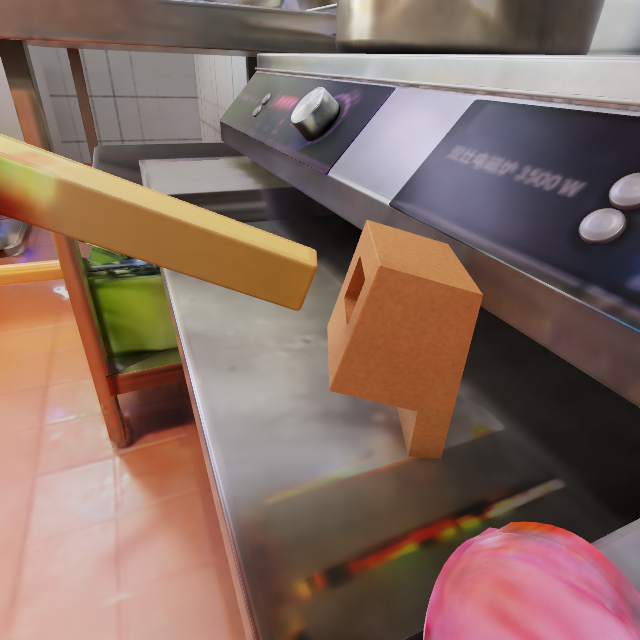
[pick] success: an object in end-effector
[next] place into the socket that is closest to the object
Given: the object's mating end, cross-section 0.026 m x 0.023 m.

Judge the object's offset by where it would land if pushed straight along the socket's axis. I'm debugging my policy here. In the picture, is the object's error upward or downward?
Downward
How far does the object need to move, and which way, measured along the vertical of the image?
1.2 mm toward the top
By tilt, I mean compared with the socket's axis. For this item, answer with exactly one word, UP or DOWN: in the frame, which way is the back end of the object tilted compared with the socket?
UP
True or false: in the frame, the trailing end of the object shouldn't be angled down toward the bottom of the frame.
False
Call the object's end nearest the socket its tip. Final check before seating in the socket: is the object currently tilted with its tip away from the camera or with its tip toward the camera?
It is tilted with its tip 2° away from the camera.
